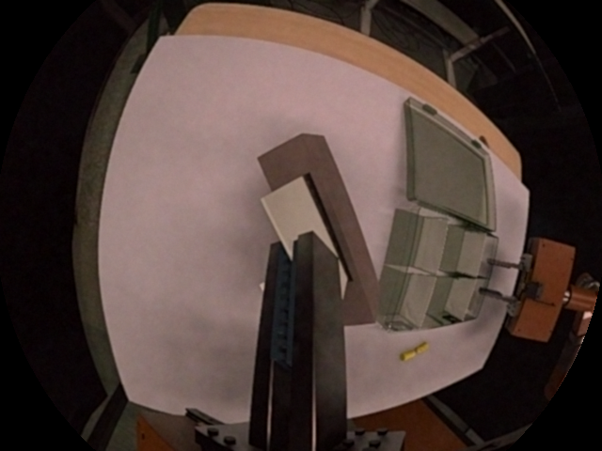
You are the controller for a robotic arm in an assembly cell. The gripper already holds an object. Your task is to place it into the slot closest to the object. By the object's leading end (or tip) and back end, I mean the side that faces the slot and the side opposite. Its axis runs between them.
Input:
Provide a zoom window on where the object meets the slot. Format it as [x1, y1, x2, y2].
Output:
[210, 120, 400, 310]
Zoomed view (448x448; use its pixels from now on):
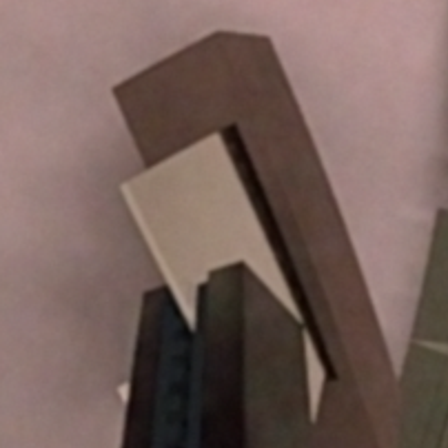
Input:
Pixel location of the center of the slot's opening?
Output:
[284, 263]
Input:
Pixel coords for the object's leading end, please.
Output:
[274, 264]
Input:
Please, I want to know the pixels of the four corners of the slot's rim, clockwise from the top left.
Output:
[219, 129], [235, 121], [339, 380], [323, 382]
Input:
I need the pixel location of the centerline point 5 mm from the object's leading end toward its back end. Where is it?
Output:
[270, 274]
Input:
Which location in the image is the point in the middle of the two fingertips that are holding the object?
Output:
[227, 315]
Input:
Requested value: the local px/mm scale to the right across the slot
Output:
4.4
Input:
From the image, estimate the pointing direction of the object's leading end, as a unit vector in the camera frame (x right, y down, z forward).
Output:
[0.30, -0.40, 0.87]
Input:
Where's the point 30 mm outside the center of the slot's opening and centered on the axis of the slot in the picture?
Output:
[239, 331]
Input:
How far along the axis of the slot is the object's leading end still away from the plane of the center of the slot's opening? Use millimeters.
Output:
3 mm
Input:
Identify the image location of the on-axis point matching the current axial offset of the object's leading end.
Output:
[280, 269]
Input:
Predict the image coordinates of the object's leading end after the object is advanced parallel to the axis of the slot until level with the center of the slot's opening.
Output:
[278, 258]
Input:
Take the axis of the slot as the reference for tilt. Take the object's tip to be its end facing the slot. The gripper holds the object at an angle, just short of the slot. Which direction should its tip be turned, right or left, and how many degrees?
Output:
Right, 4.8 degrees
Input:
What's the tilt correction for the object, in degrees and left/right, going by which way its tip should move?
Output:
4.8° right
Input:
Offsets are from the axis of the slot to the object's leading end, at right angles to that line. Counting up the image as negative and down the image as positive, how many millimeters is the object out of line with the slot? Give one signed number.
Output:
-1 mm
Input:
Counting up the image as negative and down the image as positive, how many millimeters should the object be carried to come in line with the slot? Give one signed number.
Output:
+1 mm
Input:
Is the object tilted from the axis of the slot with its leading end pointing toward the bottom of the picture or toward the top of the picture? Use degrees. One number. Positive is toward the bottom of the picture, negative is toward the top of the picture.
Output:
-2.0
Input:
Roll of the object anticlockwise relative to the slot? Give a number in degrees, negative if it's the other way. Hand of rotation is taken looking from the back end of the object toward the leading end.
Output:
0.1
